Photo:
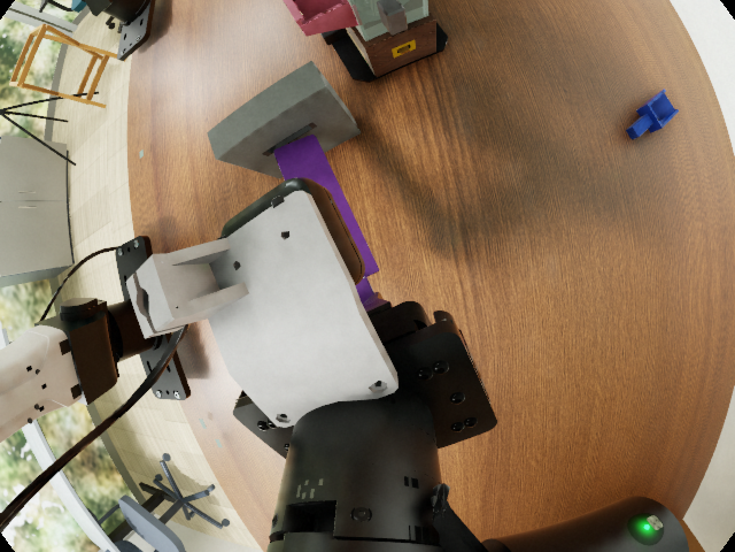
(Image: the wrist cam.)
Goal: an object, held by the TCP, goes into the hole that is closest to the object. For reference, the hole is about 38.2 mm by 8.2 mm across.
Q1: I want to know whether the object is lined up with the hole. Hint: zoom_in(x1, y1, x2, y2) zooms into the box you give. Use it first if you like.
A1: zoom_in(240, 90, 360, 210)
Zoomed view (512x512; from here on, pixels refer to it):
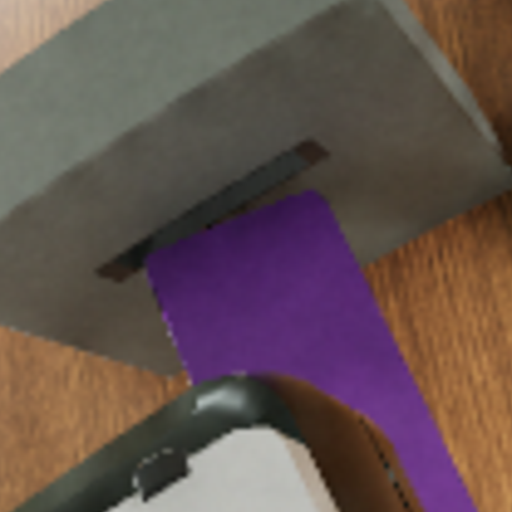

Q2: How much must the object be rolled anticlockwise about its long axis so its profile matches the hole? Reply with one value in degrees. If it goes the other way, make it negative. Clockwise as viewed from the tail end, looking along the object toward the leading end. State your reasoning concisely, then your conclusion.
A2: Across its leading end, its midline runs from x=144, y=257 to x=314, y=188
Matched to the hole, that would run from x=155, y=270 to x=306, y=174
So it's rolled about 20° clockwise
Answer: +20

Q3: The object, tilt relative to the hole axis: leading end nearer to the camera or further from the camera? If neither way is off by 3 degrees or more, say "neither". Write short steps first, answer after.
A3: If it were straight, the object would be seen about 64° from end-on
It's seen about 57° from end-on
Its tail end leans 64 - 57 = 7° nearer to the camera, so its leading end points further from the camera
Answer: further

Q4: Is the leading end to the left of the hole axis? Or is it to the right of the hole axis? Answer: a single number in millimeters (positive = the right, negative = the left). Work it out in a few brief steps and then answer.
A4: Leading end at x=229, y=222, hole at x=210, y=212
Gap along the axis ≈ 3.5 mm
Pushed straight in, it lands at x=222, y=206
Its miss has a component of 13.5 px to the right
Scale that way ≈ 5.66 px/mm
Offset = 13.5 / 5.66 = 2.4 mm
Answer: +2.4

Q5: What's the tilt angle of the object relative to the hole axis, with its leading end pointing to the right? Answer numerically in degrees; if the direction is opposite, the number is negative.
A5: 0

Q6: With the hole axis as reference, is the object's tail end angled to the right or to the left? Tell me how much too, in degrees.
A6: 0 degrees
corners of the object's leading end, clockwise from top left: x=142, y=254, x=314, y=185, x=315, y=192, x=145, y=261
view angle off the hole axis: 63 degrees
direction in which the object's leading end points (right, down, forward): [-0.42, -0.90, 0.08]
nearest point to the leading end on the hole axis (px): x=216, y=227
